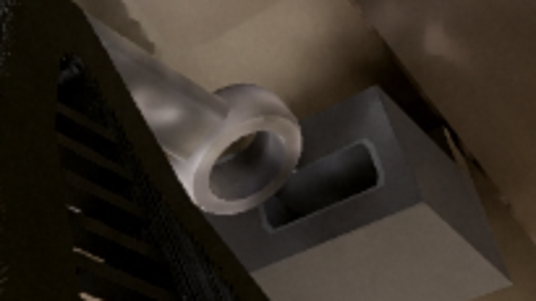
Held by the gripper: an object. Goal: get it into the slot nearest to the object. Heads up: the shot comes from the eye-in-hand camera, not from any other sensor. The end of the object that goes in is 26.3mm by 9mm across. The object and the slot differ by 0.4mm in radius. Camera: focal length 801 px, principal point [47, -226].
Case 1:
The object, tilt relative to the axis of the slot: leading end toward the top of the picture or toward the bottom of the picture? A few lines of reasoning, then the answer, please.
Leading end at [272, 169]
30 mm back along its center line: [184, 119]
If it were straight, that would be at [188, 100]
The difference has a component of 17.3 px toward the bottom of the picture
At about 5.36 px/mm, that's 17.3 / 5.36 = 3.2 mm
Its back end leans asin(3.2 / 30) = 6° that way, so its leading end points toward the top of the picture
So: up
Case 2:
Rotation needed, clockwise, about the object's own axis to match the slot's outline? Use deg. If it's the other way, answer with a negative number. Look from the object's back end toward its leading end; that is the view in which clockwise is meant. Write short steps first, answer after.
Across its leading end, its midline runs from [253, 190] to [291, 148]
Matched to the slot, that would run from [249, 181] to [296, 157]
So it's rolled about 20° anticlockwise
So: 20
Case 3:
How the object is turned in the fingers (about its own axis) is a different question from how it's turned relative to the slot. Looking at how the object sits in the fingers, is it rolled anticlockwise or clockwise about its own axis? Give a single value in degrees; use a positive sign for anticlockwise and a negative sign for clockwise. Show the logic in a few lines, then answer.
Across its leading end, its midline runs from [253, 190] to [291, 148]
Square in the fingers, that would run from [249, 181] to [296, 156]
So it's rolled about 19° anticlockwise
So: 19
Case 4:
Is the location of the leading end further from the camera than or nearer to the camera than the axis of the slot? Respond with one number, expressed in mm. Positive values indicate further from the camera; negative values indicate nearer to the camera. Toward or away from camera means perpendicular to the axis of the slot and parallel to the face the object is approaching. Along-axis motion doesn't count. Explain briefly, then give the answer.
Leading end at [272, 169], slot at [317, 186]
Gap along the axis ≈ 15.5 mm
Pushed straight in, it lands at [311, 201]
Its miss has a component of 3.6 px nearer to the camera
Scale that way ≈ 4.34 px/mm
Offset = 3.6 / 4.34 = 0.8 mm
So: -0.8
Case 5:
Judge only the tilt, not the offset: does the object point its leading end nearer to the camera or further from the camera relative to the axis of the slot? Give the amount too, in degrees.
3 degrees further
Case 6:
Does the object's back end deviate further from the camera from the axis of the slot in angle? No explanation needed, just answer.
no
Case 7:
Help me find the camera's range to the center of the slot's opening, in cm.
20.4 cm
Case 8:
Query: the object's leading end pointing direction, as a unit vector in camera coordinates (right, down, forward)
[0.69, 0.55, 0.47]
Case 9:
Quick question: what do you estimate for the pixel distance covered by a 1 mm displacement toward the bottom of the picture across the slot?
4.7
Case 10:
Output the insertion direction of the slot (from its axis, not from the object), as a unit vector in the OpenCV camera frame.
[0.65, 0.64, 0.40]
